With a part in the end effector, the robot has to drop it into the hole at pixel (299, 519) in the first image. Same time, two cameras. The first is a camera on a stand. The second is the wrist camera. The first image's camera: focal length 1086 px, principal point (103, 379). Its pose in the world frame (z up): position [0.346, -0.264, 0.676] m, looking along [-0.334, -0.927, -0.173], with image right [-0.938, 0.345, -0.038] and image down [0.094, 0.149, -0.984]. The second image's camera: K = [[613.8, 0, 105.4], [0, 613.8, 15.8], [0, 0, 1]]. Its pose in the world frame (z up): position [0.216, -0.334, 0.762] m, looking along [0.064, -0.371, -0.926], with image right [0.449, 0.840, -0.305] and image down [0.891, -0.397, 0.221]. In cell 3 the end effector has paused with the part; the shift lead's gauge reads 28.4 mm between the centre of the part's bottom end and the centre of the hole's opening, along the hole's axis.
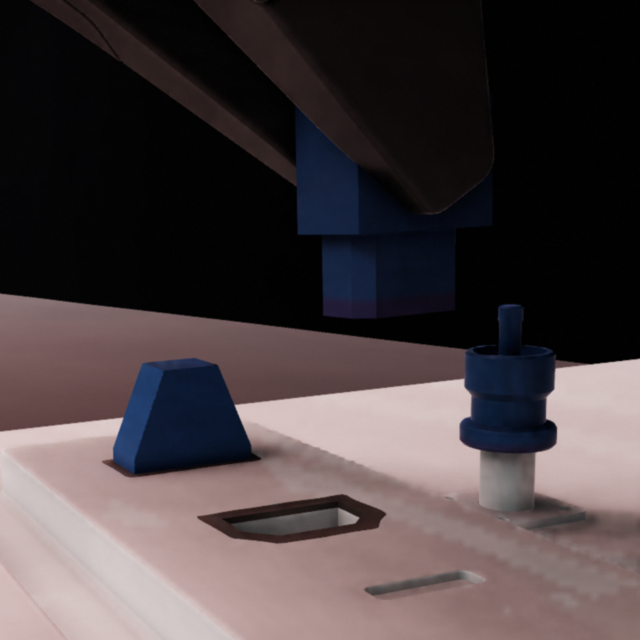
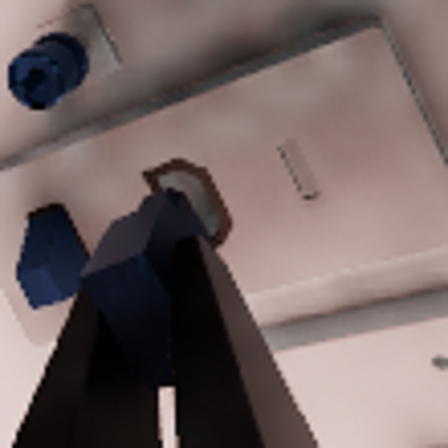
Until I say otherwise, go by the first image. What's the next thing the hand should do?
Move the part 12.2 mm left and 2.2 mm away from the camera. Then push it straight in.
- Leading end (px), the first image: (394, 312)
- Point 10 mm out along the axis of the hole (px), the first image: (298, 447)
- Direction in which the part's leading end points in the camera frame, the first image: [0.05, 0.99, 0.15]
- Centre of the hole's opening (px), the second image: (190, 205)
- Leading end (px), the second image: (182, 227)
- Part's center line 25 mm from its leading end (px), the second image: (148, 318)
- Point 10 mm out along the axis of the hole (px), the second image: (182, 228)
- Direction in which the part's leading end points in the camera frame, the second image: [0.32, -0.23, 0.92]
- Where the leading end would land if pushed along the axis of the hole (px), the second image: (206, 160)
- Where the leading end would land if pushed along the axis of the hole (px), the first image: (392, 527)
